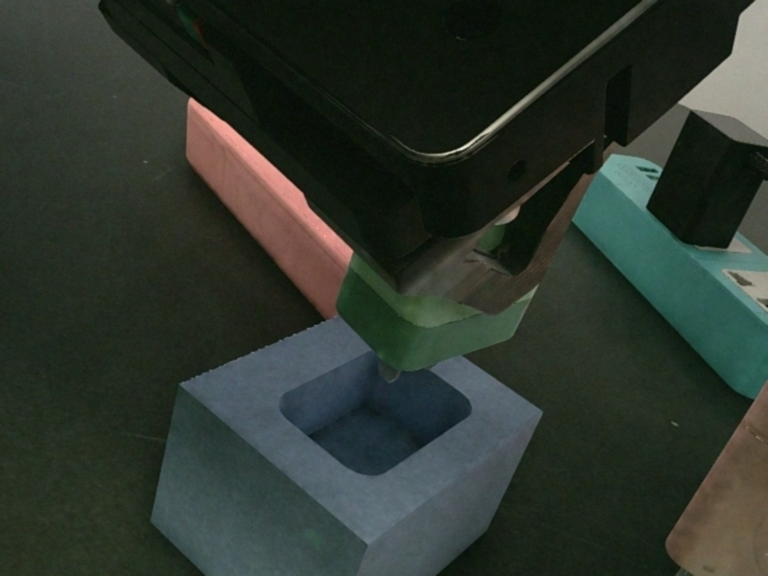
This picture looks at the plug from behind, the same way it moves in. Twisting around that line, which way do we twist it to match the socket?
Counterclockwise.

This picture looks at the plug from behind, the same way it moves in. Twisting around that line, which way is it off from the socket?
Clockwise.

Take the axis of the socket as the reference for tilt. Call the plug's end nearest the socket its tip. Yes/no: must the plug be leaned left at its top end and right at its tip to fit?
yes

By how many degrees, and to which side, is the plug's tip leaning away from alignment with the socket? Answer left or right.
2 degrees, left

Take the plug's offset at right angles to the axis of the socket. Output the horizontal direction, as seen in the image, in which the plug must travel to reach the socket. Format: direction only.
left

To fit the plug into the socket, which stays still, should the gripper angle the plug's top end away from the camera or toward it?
Angle the top end 3 degrees away from the camera.

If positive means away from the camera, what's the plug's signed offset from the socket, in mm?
+8 mm

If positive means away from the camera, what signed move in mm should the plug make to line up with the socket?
-8 mm

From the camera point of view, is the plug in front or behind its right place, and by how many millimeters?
Behind, 8 mm

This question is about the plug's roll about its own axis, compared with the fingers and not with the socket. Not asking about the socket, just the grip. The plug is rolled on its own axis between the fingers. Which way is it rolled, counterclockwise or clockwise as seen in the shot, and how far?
Clockwise, 2°
